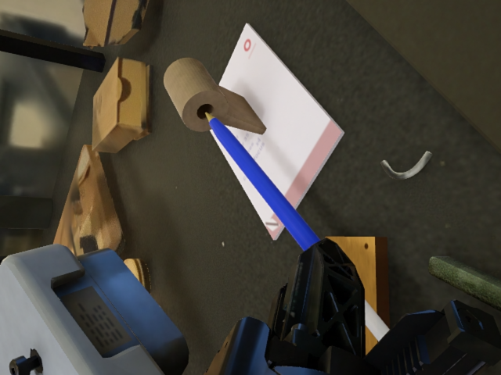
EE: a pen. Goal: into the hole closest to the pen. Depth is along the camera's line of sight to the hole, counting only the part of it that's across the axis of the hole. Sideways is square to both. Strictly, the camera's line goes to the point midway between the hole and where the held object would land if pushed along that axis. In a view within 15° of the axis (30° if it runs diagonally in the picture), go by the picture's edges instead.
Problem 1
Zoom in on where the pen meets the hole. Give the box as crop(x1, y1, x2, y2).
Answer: crop(160, 70, 260, 170)
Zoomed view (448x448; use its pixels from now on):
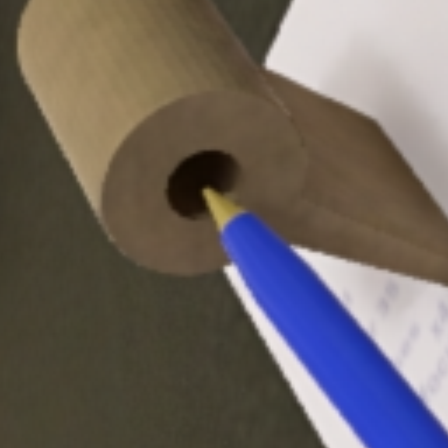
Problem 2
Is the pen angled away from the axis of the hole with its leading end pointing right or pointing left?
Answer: left
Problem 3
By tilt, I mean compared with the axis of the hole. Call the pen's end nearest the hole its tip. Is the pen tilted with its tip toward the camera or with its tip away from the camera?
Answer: It's tilted 5° with its tip toward the camera.
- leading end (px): [206, 190]
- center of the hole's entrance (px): [205, 185]
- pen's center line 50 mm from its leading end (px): [386, 417]
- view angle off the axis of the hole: 38°
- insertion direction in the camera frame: [-0.39, -0.65, 0.66]
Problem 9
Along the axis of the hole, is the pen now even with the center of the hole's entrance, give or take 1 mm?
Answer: yes
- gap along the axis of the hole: 0.8 mm
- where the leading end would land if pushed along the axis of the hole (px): [204, 187]
